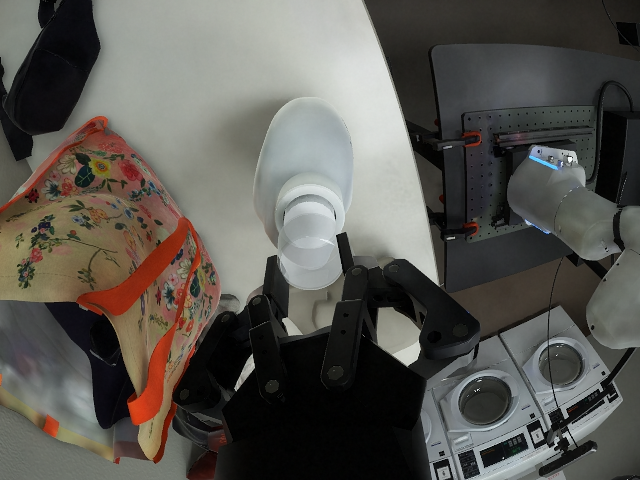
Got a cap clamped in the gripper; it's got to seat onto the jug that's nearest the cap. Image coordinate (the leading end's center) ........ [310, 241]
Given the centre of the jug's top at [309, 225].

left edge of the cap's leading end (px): [277, 243]
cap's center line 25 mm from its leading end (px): [311, 264]
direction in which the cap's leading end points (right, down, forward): [-0.05, -0.55, 0.83]
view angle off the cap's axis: 34 degrees
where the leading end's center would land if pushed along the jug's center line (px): [309, 225]
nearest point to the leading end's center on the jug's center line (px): [310, 241]
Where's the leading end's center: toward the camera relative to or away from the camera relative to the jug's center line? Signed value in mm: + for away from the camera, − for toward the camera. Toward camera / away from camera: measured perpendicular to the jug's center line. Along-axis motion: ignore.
-0.1
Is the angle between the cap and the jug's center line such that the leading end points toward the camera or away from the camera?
toward
